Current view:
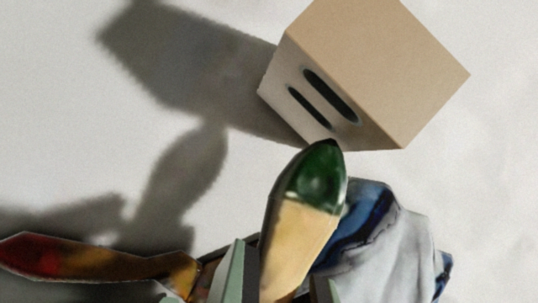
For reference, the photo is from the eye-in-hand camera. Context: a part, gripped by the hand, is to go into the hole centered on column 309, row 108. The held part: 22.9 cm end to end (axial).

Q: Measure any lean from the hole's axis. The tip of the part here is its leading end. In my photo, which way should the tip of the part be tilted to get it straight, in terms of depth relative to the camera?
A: Toward the camera
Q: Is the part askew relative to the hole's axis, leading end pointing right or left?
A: left
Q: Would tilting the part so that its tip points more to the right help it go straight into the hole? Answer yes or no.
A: yes
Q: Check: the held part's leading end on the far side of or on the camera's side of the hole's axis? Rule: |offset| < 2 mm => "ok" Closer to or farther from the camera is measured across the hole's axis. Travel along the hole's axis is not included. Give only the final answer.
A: far side
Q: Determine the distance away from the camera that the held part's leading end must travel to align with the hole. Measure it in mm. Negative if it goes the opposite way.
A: -5.9
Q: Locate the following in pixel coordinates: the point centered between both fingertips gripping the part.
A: (275,278)
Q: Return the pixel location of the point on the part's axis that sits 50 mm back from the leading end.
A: (294,229)
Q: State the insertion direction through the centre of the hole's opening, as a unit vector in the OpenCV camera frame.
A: [0.69, -0.72, 0.09]
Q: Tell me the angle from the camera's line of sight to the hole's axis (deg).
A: 76°
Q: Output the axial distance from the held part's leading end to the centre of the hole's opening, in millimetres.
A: 2.6 mm
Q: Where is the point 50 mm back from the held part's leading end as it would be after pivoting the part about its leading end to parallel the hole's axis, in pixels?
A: (266,211)
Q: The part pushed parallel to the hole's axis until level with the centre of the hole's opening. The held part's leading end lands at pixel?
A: (335,136)
